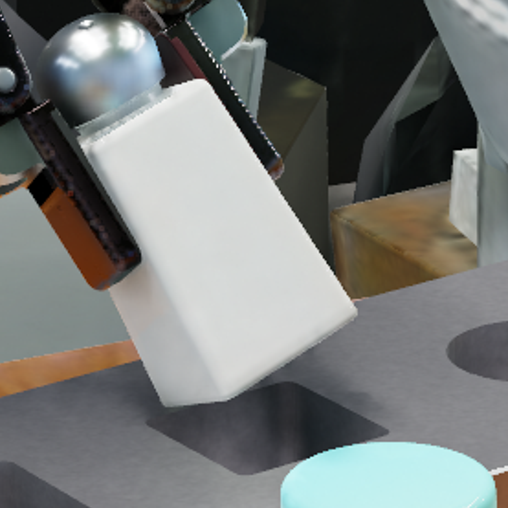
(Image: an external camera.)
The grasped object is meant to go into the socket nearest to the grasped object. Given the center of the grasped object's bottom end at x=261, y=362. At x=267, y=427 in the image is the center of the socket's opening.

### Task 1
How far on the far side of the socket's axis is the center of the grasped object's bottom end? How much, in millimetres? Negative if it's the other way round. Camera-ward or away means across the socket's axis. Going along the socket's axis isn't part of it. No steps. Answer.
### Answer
8.2
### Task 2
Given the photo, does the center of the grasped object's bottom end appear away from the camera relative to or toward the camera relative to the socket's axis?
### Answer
away
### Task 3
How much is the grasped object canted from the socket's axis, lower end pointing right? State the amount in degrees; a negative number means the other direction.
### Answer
27
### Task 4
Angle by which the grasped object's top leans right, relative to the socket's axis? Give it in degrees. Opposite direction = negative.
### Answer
-27
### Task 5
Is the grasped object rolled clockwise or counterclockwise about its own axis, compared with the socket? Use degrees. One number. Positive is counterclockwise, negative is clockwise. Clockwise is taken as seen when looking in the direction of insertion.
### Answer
-4
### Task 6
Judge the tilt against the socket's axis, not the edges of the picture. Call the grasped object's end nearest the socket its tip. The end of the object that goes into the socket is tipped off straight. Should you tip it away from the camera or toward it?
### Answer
away
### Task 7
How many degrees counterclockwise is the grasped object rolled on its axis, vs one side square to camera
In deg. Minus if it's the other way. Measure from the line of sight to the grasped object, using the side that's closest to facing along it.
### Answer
22
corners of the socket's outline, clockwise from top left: x=140, y=421, x=289, y=379, x=394, y=432, x=242, y=477
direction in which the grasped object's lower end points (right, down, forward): [0.48, 0.86, 0.18]
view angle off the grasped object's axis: 81°
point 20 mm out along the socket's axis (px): x=264, y=335
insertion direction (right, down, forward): [0.01, 0.93, 0.36]
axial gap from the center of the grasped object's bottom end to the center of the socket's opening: 10.9 mm
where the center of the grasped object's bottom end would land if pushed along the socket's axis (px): x=263, y=412
